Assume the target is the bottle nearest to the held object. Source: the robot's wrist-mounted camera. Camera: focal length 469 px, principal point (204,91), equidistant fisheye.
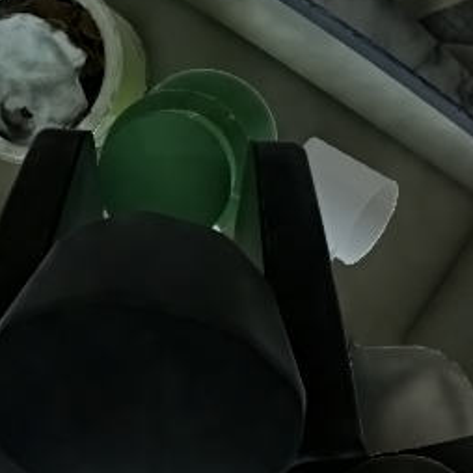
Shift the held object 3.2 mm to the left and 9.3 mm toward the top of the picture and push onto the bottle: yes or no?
No. Swing the held object's back end 4.1° to the left and 8.3° toward the top of the picture, pivoting on its leading end. Then make that move, and push it straight on.
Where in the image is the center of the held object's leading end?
(151,322)
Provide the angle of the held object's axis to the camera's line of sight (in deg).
34.4°
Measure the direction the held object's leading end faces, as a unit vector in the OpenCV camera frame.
[0.00, -0.10, 1.00]
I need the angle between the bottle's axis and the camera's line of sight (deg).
12.3°
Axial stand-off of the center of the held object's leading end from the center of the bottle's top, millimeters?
Can't tell exactly when looking along the axis: roughly 22 to 33 mm. A side view would settle it.
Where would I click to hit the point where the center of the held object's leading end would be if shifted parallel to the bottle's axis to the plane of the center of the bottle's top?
(185,243)
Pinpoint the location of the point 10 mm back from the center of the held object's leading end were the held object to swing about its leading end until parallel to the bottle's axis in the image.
(127,379)
